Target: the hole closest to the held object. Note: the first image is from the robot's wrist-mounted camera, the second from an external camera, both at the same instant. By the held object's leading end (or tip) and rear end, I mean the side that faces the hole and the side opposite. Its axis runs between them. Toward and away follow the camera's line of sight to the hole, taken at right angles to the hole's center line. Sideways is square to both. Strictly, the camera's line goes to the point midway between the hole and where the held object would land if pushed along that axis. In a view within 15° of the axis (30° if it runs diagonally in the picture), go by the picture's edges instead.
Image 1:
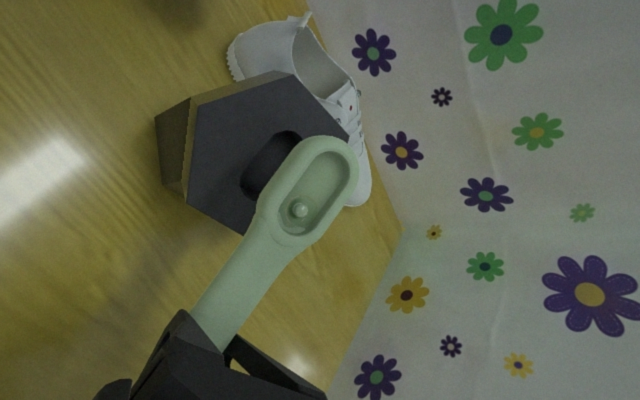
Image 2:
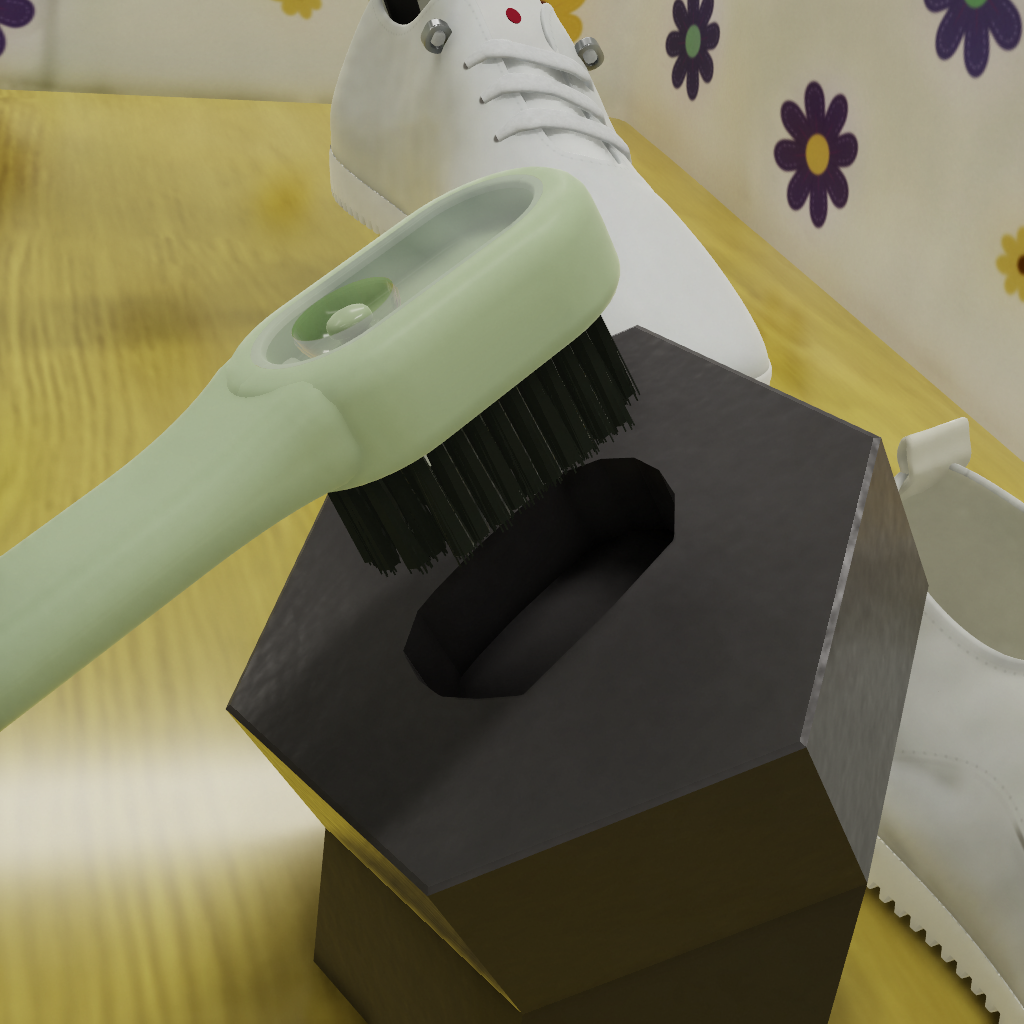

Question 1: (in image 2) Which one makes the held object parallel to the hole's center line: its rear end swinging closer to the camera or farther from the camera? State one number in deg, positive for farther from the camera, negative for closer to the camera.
-14
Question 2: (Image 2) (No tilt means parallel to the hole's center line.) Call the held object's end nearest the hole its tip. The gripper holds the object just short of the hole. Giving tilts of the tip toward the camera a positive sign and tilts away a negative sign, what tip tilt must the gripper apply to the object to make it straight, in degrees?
-14°
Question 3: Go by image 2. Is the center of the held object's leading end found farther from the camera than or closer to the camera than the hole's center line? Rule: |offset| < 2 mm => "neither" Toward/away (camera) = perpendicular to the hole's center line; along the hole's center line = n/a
Closer
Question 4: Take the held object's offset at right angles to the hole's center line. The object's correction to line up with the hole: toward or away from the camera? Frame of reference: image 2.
Away
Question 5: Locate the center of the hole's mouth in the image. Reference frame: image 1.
[274, 167]
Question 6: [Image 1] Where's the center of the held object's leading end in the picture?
[293, 183]
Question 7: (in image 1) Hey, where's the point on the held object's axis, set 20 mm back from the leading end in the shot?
[302, 188]
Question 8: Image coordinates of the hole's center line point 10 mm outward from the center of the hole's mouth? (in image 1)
[278, 171]
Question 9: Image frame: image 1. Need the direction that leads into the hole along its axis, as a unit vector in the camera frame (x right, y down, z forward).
[-0.43, -0.40, 0.81]
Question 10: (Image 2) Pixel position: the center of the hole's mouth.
[543, 574]
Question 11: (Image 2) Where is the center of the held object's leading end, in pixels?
[506, 477]
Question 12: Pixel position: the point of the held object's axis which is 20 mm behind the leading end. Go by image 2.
[454, 378]
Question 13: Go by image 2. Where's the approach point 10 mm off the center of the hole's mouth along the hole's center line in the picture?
[523, 539]
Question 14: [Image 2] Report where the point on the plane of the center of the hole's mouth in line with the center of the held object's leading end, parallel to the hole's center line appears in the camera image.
[563, 580]
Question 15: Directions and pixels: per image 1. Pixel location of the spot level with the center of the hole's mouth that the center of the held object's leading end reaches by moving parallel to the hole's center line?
[279, 169]
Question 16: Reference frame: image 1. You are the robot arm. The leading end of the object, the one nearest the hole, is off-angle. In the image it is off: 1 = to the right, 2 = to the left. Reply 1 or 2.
1
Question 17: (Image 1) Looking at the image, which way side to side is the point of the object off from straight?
Right
